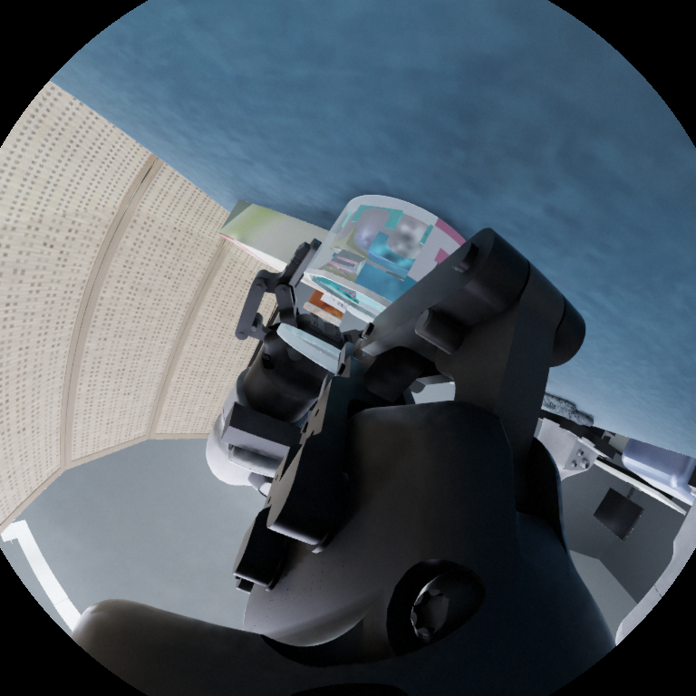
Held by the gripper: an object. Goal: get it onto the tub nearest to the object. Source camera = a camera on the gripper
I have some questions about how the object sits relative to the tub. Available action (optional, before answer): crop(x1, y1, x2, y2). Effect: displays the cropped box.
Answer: crop(230, 180, 510, 460)
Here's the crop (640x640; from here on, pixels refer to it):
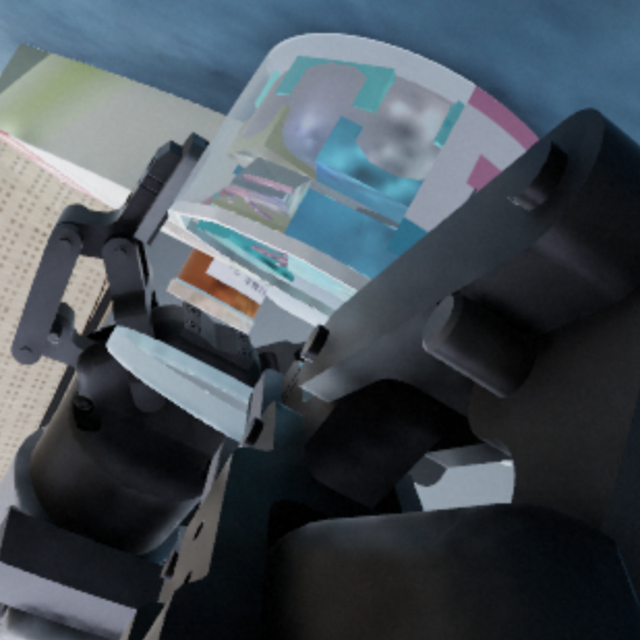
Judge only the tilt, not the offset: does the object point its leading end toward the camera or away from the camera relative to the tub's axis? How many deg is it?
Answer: Away, 1 degree
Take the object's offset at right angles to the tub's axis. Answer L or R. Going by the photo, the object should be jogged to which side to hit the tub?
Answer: L
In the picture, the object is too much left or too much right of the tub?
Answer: Too much right
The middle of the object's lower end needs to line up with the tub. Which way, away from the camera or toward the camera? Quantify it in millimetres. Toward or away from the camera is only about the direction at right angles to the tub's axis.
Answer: Can't tell exactly from this view: somewhere between 21.0 mm toward and 2.0 mm away. I'd look again from closer, or from another side.
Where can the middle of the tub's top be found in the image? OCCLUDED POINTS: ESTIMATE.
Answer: (323, 299)
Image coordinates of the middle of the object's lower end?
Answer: (270, 409)
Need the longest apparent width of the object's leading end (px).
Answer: 350 px
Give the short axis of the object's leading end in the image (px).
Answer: 27 px
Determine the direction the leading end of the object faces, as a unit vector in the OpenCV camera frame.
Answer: [0.48, -0.87, -0.04]
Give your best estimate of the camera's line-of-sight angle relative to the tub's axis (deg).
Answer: 84 degrees
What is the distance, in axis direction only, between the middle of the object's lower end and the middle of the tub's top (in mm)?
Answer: 34.8 mm
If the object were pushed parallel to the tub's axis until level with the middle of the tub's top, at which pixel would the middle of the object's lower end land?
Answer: (327, 305)
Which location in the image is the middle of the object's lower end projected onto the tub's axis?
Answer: (263, 409)
